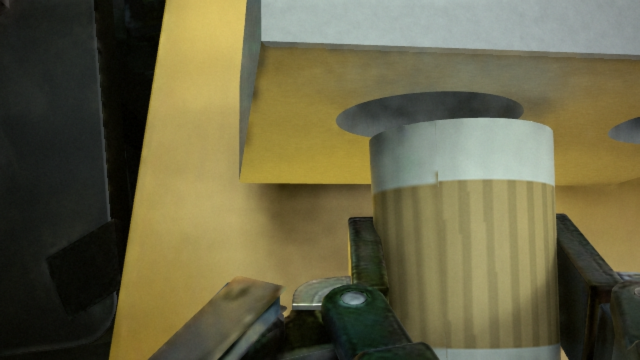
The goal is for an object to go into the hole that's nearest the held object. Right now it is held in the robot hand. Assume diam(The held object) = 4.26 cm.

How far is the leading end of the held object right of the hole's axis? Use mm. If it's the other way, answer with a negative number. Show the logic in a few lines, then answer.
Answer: Leading end at [458, 139], hole at [427, 118]
Gap along the axis ≈ 5.0 mm
Pushed straight in, it lands at [457, 118]
Its miss has a component of 29.6 px right
Scale that way ≈ 4.25 px/mm
Offset = 29.6 / 4.25 = 7.0 mm
Answer: +7.0

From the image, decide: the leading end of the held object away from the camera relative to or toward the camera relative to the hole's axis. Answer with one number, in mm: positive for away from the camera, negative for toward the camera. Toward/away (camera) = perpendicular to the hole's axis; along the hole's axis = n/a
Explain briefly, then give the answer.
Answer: Leading end at [458, 139], hole at [427, 118]
Gap along the axis ≈ 5.0 mm
Pushed straight in, it lands at [457, 118]
Its miss has a component of 1.8 px away from the camera
Scale that way ≈ 1.06 px/mm
Offset = 1.8 / 1.06 = 1.7 mm
Answer: +1.7

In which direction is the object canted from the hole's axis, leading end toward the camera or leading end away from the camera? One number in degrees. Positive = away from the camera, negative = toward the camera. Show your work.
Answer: If it were straight, the object would be seen about 77° from end-on
It's seen about 78° from end-on
Its tail end leans 78 - 77 = 1° away from the camera, so its leading end points toward the camera
Answer: -1

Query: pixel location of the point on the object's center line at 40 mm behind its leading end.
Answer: [466, 310]

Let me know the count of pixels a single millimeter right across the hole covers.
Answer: 4.2

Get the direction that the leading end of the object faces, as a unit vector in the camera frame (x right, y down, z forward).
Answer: [-0.01, -0.99, 0.15]
